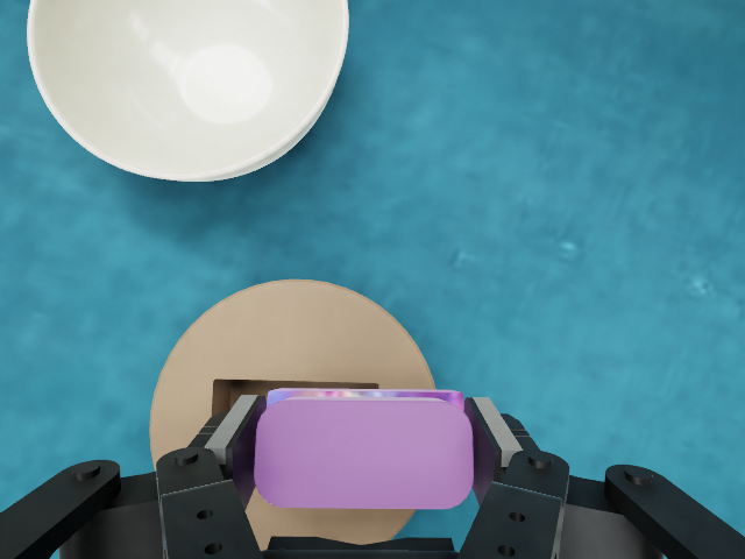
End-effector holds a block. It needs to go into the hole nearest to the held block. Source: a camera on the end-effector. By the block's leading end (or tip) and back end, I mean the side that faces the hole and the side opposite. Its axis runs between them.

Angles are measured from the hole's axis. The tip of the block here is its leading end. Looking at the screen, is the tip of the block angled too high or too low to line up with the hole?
Too low

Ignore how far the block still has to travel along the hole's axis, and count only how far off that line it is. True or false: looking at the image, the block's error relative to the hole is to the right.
True

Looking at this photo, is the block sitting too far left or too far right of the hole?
It's sitting too far right.

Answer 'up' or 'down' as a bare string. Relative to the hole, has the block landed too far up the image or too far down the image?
down
